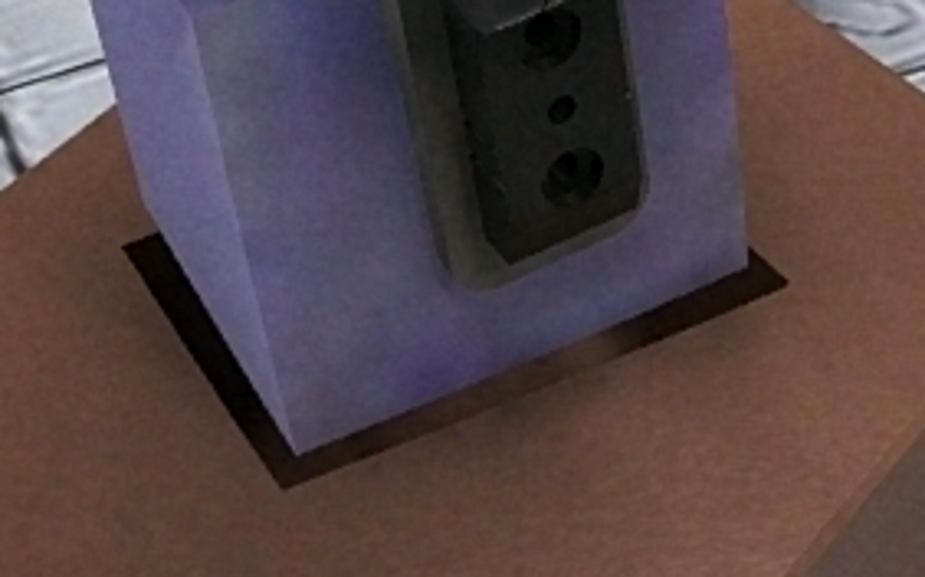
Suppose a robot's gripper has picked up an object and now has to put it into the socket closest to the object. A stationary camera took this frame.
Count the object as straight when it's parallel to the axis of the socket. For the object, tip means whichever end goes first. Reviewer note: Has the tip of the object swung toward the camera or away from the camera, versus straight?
The tip has swung 7° away from the camera.

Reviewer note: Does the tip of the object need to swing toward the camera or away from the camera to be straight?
The tip needs to swing 7° toward the camera.
